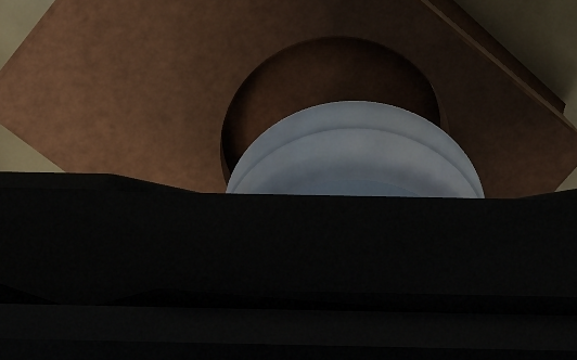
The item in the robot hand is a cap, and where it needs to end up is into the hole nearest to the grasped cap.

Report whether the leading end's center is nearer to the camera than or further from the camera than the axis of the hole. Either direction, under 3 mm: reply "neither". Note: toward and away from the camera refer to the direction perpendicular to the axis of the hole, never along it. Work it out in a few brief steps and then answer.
Leading end at (354, 218), hole at (335, 149)
Gap along the axis ≈ 38.2 mm
Pushed straight in, it lands at (337, 151)
Its miss has a component of 1.6 px further from the camera
Scale that way ≈ 5.14 px/mm
Offset = 1.6 / 5.14 = 0.3 mm
Final answer: neither

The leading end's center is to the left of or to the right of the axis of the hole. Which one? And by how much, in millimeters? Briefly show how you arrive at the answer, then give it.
Leading end at (354, 218), hole at (335, 149)
Gap along the axis ≈ 38.2 mm
Pushed straight in, it lands at (337, 151)
Its miss has a component of 1.4 px to the right
Scale that way ≈ 5.37 px/mm
Offset = 1.4 / 5.37 = 0.3 mm
Final answer: Right, 0.3 mm

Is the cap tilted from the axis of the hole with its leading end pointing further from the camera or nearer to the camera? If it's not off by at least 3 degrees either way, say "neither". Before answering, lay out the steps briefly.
Leading end at (354, 218)
10 mm back along its center line: (354, 251)
If it were straight, that would be at (359, 240)
The difference has a component of 9.6 px further from the camera
At about 6.26 px/mm, that's 9.6 / 6.26 = 1.5 mm
Its rear end leans asin(1.5 / 10) = 9° that way, so its leading end points nearer to the camera
Final answer: Nearer

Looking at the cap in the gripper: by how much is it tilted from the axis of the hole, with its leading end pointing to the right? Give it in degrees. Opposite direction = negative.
7
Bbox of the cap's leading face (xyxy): [223, 99, 484, 327]
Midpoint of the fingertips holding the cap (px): (354, 244)
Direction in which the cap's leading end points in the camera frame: [0.02, -0.45, 0.89]
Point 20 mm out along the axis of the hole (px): (343, 182)
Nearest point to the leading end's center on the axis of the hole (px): (352, 217)
